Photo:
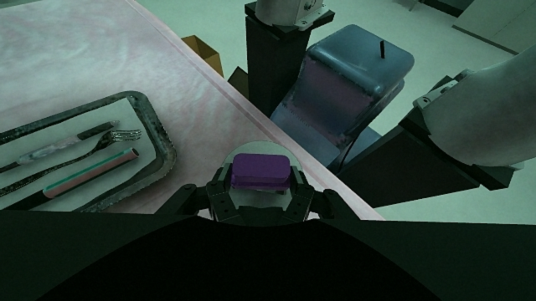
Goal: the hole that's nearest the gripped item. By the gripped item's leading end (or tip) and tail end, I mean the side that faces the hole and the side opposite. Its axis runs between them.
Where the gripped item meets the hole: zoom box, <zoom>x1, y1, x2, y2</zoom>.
<zoom>220, 120, 330, 230</zoom>
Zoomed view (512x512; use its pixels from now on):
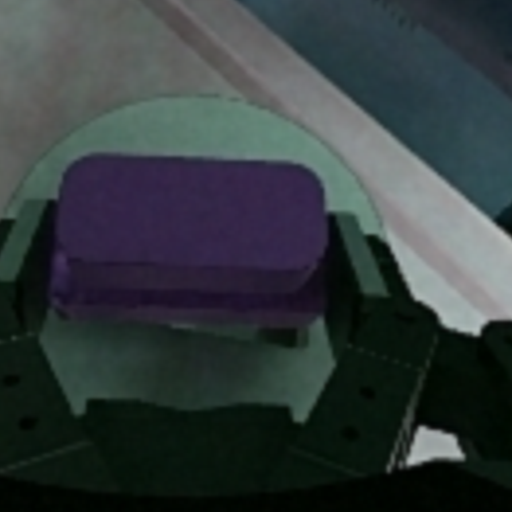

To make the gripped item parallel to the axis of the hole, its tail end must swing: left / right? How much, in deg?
0°

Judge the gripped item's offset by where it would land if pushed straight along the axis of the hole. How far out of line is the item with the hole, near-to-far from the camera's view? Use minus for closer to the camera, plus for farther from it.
-2 mm

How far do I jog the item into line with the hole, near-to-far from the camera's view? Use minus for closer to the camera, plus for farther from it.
+2 mm

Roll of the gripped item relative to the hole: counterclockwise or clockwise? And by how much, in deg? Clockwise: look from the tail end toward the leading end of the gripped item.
Counterclockwise, 8°

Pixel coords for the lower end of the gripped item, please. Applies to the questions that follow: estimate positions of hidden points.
(188, 261)

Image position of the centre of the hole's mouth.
(195, 268)

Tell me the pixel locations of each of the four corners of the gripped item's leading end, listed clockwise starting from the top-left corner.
(70, 198), (310, 209), (313, 328), (56, 319)

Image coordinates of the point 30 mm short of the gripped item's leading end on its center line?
(192, 223)

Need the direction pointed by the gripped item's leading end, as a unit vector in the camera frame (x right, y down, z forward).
[-0.07, 0.43, 0.90]

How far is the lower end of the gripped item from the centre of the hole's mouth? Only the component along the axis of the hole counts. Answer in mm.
Can't tell exactly at this size: about 1 to 22 mm. A closer look would settle it.

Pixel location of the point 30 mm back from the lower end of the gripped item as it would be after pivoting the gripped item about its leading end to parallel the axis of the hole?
(193, 219)

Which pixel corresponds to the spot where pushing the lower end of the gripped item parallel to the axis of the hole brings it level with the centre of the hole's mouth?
(187, 273)
